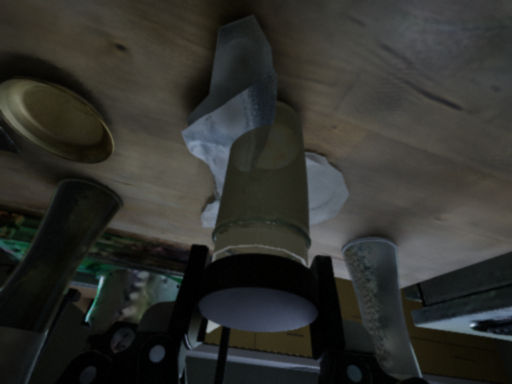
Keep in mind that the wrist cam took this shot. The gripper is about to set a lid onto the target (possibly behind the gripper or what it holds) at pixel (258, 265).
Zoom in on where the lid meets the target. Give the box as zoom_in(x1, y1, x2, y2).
zoom_in(200, 190, 360, 350)
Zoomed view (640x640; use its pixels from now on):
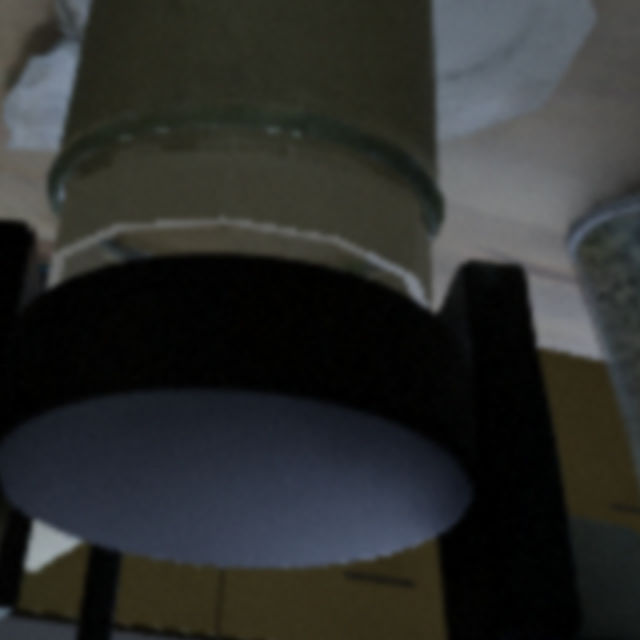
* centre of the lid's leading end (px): x=235, y=369
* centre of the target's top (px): x=235, y=303
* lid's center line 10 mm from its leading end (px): x=230, y=461
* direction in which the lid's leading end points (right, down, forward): [0.06, -0.70, 0.71]
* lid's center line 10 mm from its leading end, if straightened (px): x=227, y=465
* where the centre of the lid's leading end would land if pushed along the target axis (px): x=240, y=304
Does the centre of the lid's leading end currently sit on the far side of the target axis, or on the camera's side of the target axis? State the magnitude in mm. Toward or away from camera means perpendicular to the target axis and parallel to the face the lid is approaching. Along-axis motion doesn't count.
0 mm
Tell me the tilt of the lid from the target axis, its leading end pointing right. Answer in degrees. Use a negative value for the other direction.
-1
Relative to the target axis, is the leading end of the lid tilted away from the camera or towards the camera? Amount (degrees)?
8° away
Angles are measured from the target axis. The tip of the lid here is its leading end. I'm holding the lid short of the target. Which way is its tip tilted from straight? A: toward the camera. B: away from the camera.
B
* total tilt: 8°
